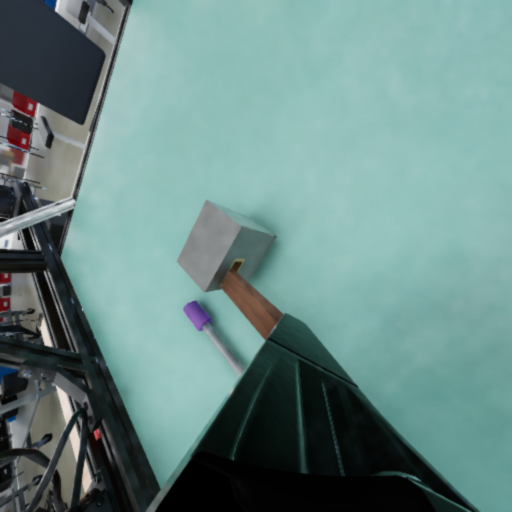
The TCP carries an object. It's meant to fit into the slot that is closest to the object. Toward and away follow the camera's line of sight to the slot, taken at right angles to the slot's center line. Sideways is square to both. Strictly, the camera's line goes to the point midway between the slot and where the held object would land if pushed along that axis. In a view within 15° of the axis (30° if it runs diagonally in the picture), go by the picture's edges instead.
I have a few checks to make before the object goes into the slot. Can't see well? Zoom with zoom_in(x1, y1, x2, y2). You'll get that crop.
zoom_in(190, 230, 300, 340)
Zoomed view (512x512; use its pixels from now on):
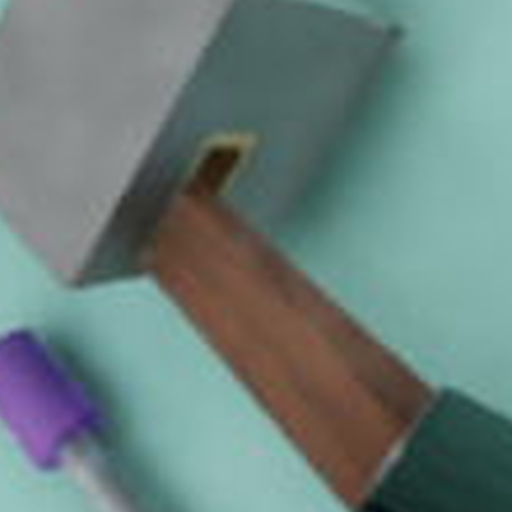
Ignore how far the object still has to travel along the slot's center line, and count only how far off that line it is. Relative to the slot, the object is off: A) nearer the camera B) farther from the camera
A
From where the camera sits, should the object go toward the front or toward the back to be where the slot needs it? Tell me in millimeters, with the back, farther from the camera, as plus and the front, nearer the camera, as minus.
+3.7 mm
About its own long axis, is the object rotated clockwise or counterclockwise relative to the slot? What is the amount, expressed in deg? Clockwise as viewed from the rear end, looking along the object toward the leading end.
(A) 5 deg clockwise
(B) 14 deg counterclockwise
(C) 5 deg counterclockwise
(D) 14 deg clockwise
B
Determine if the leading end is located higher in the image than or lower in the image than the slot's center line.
Lower
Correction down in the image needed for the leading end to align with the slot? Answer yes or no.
No
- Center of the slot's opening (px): (198, 198)
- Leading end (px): (170, 225)
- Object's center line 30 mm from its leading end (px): (348, 406)
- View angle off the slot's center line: 63 deg
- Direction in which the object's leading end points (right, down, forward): [-0.69, -0.57, 0.45]
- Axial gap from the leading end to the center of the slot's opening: 1.8 mm
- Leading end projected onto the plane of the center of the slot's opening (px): (161, 216)
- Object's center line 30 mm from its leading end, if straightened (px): (352, 403)
